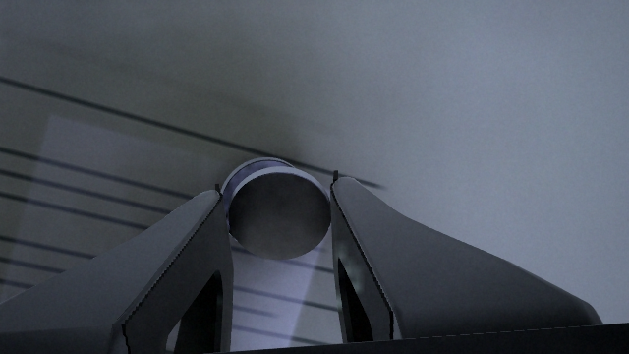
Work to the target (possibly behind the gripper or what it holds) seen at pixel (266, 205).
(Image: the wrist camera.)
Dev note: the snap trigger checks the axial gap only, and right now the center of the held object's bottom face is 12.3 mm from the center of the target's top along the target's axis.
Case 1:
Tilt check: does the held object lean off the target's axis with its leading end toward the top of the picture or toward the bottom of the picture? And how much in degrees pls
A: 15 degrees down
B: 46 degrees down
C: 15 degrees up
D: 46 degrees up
C

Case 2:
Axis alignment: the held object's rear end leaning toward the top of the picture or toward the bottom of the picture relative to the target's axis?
Down

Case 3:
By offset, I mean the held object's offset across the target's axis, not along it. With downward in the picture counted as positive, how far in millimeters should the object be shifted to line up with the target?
+2 mm

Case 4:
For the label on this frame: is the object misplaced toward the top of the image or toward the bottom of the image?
Top

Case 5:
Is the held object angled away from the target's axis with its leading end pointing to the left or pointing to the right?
Right

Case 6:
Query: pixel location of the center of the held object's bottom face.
(279, 209)

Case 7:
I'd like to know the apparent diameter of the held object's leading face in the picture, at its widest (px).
101 px

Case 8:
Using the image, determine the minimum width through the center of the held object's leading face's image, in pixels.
87 px

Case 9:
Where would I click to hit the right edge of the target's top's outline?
(312, 201)

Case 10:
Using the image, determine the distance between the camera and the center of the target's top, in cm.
15.4 cm

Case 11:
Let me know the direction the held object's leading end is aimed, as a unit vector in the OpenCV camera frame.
[-0.06, -0.47, 0.88]

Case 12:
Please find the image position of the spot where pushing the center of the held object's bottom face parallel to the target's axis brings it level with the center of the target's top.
(266, 194)
